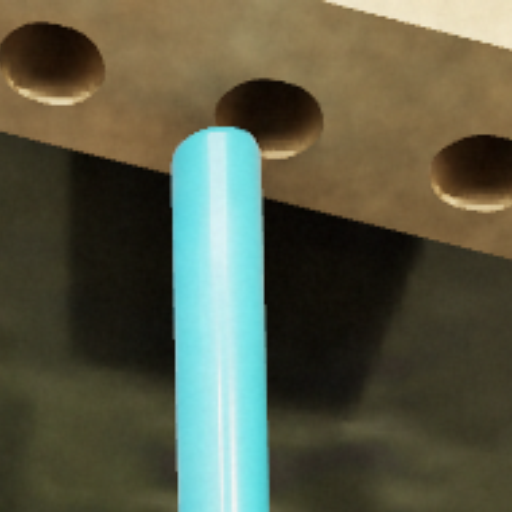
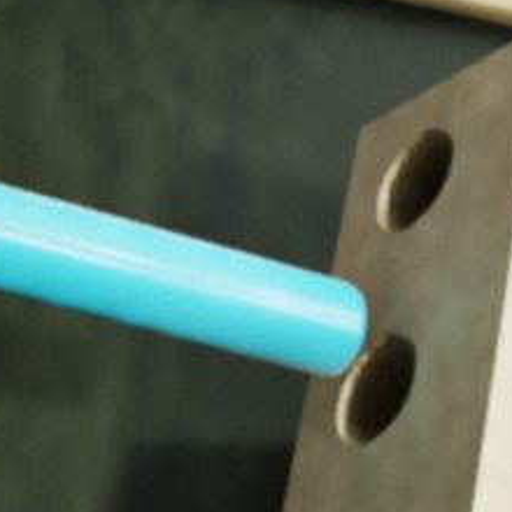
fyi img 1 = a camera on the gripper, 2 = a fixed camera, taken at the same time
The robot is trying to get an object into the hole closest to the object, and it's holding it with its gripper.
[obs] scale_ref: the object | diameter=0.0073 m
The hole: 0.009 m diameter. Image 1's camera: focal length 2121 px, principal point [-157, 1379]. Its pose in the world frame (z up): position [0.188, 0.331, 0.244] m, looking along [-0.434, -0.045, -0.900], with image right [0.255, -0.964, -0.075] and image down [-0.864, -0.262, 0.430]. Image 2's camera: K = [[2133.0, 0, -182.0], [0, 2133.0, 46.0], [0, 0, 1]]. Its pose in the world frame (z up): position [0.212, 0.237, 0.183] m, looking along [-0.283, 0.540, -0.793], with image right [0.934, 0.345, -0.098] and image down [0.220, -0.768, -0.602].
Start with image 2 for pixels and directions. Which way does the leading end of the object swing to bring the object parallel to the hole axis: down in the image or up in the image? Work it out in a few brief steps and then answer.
Leading end at [344, 331]
20 mm back along its center line: [108, 266]
If it were straight, that would be at [120, 211]
The difference has a component of 54.7 px down in the image
At about 13.91 px/mm, that's 54.7 / 13.91 = 3.9 mm
Its back end leans asin(3.9 / 20) = 11° that way, so its leading end points up in the image
Answer: down

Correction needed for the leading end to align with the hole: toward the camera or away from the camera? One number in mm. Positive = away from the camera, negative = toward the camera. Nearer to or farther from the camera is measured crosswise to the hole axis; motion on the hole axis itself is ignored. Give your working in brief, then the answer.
Image 2: leading end at [344, 331], hole at [375, 389]
Image 1: leading end at [215, 148], hole at [268, 119]
Let g be the gap along the axis, d the offset away from image 2's camera, and s the offset downward in image 2
s ≈ -2.7 mm
In image 2 it looks 3.9 mm out along the axis: 0.87 g + 0.49 d = 3.9
In image 1 it looks -3.8 mm across the axis (right is positive): -0.64 d + 0.77 s = -3.8
Solving: g = 3.0 mm, d = 2.7 mm
Answer: -2.7

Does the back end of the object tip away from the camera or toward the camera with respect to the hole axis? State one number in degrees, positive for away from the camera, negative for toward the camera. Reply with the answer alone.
-5

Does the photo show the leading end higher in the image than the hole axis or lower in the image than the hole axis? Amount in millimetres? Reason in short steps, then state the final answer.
Leading end at [344, 331], hole at [375, 389]
Gap along the axis ≈ 2.9 mm
Pushed straight in, it lands at [375, 348]
Its miss has a component of 36.3 px up in the image
Scale that way ≈ 13.53 px/mm
Offset = 36.3 / 13.53 = 2.7 mm
Answer: 2.7 mm higher
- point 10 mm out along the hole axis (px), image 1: [246, 230]
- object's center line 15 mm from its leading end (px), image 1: [219, 323]
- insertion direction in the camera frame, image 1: [0.20, -0.97, 0.11]
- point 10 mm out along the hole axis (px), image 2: [264, 330]
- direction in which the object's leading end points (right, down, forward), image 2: [0.92, 0.27, 0.30]
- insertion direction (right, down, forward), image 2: [0.86, 0.46, 0.21]
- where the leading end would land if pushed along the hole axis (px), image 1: [222, 116]
